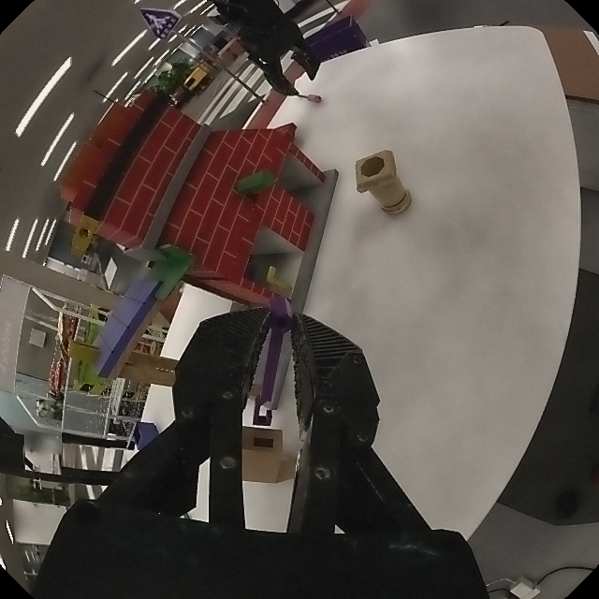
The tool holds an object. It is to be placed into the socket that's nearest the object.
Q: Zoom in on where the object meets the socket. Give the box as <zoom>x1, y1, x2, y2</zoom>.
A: <zoom>220, 370, 320, 470</zoom>
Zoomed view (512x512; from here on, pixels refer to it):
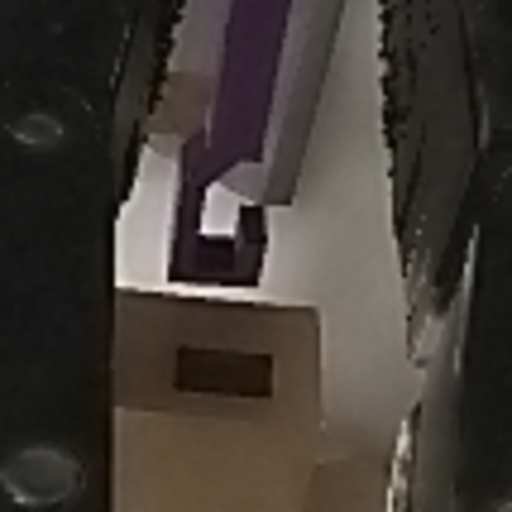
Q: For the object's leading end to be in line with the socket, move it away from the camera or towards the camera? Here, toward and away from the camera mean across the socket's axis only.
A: Towards
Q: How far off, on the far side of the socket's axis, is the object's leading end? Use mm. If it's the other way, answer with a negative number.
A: 10.6
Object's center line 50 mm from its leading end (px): (249, 46)
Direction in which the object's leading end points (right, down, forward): [-0.19, 0.89, 0.41]
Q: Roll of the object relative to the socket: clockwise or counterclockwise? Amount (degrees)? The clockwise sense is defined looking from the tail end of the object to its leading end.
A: Counterclockwise, 4°
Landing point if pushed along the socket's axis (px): (204, 319)
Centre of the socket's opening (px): (224, 372)
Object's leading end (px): (212, 268)
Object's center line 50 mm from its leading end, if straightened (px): (246, 39)
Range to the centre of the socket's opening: 23.9 cm
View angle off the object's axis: 39°
